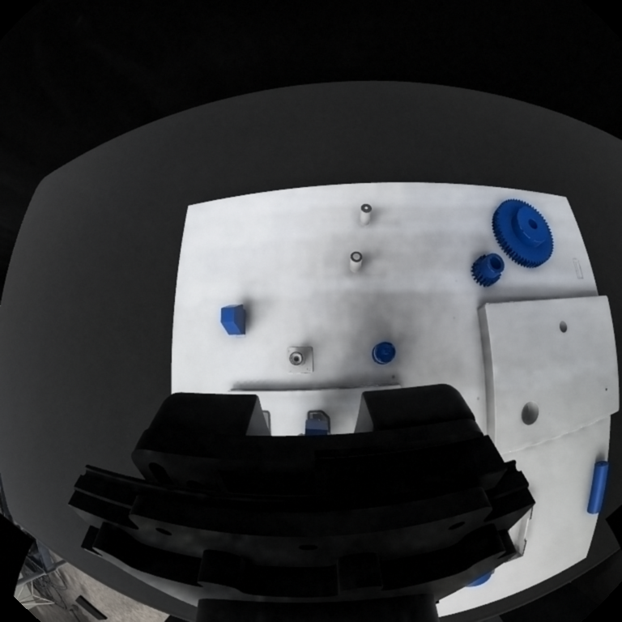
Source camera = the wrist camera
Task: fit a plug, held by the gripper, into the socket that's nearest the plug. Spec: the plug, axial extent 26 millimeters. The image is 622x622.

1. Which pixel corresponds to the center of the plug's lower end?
(314, 430)

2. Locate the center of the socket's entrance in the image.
(318, 427)

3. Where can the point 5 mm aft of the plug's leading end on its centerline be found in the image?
(314, 433)

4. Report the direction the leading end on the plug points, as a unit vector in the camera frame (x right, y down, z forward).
[0.00, 0.07, 1.00]

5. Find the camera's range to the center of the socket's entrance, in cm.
18.5 cm

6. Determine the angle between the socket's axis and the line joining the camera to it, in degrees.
11

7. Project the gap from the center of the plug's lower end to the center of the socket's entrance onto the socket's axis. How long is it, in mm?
Unclear when looking along the axis: roughly 0 to 7 mm. A look from the side would help.

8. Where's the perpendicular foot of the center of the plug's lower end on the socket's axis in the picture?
(318, 428)

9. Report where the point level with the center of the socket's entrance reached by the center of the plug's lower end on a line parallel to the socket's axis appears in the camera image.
(315, 430)

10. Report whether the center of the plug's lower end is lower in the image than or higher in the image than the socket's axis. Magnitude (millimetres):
1.5 mm lower

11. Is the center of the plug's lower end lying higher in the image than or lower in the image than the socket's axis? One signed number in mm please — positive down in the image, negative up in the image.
+1.5

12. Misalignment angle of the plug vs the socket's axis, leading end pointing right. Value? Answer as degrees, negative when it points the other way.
-6

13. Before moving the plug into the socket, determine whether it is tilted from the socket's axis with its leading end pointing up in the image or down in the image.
up

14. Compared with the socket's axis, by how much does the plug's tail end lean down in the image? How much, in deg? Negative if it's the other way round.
+10
